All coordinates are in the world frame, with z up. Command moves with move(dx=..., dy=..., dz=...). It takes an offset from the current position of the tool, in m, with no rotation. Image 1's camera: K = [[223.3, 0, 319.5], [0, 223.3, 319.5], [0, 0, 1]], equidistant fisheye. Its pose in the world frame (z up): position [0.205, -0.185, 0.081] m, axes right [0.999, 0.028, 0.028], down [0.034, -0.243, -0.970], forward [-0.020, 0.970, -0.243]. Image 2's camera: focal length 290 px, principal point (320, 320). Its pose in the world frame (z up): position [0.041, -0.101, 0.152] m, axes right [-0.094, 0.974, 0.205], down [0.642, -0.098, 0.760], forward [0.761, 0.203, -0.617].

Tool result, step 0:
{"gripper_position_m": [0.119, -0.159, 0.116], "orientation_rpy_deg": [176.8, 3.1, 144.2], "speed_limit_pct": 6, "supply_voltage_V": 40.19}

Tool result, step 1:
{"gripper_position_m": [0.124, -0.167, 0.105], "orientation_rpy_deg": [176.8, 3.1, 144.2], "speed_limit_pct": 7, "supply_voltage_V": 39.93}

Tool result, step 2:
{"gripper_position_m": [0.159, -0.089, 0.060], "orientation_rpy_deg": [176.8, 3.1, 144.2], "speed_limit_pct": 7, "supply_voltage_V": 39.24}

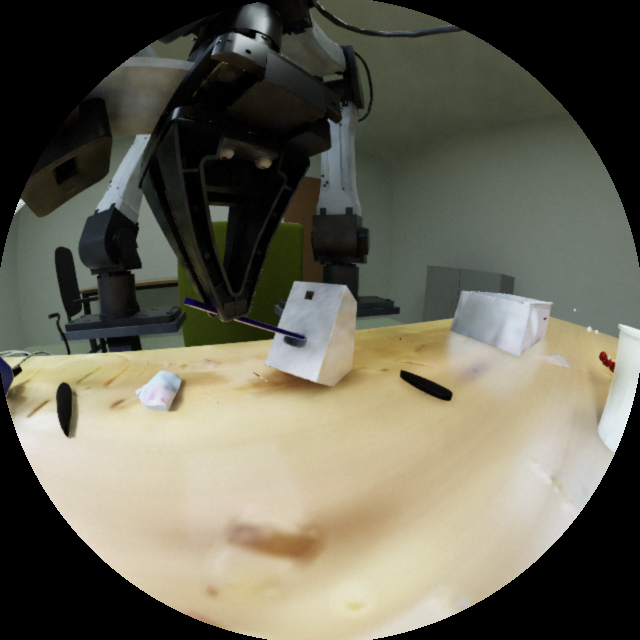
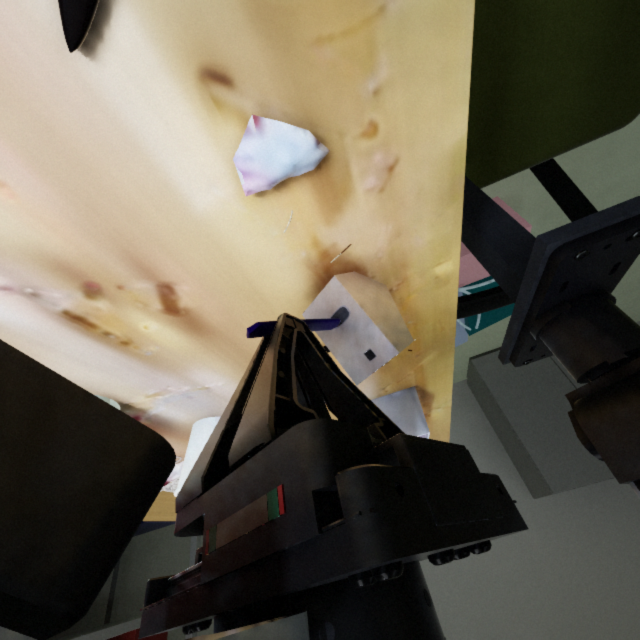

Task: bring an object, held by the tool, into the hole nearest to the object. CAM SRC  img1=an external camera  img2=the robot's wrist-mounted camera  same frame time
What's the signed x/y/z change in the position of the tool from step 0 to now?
[0.040, 0.070, -0.056]
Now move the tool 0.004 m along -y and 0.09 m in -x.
move(dx=-0.090, dy=-0.004, dz=0.000)
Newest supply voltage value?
39.24 V
